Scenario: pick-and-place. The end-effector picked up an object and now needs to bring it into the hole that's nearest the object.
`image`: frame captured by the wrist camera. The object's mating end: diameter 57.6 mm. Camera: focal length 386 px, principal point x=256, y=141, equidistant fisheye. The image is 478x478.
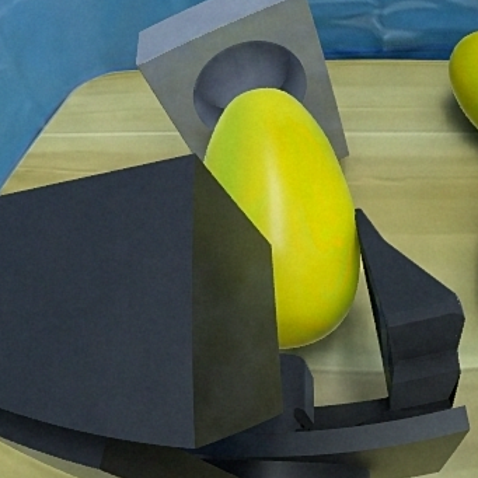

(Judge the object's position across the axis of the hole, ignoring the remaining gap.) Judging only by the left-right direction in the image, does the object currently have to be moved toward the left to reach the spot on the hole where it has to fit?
Yes
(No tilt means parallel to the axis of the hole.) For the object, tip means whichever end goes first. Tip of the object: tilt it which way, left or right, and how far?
12.8° to the left
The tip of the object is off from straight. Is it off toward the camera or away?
toward
